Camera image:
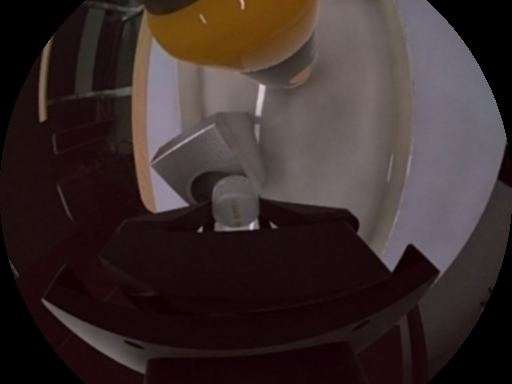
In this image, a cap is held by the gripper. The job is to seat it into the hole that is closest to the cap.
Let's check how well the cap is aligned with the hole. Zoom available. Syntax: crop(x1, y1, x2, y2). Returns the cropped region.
crop(130, 150, 290, 310)
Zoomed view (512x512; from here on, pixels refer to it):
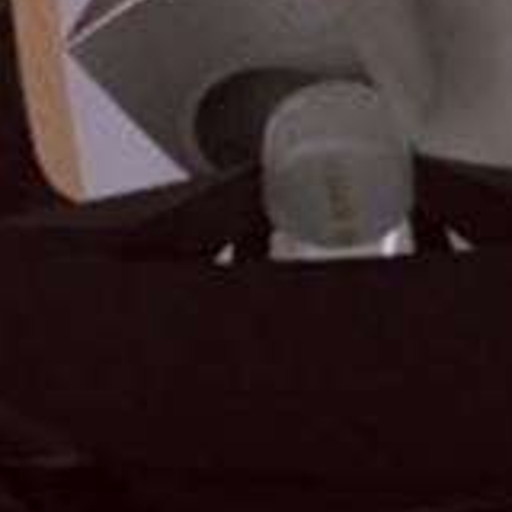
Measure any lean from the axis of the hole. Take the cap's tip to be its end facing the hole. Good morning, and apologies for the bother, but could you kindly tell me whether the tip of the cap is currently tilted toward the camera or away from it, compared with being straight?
Away
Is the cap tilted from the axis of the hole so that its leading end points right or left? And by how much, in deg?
1.2° right
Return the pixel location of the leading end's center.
(336, 140)
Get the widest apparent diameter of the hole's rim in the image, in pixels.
163
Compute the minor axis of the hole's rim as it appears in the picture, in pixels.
122
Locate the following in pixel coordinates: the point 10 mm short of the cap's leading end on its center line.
(337, 171)
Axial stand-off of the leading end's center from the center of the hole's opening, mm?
3.4 mm
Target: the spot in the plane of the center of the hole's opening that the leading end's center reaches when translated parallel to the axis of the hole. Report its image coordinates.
(335, 130)
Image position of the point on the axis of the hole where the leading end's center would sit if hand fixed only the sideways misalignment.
(273, 143)
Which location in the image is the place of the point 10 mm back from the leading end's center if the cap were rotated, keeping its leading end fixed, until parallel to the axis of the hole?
(338, 173)
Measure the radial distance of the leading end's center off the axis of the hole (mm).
13.8
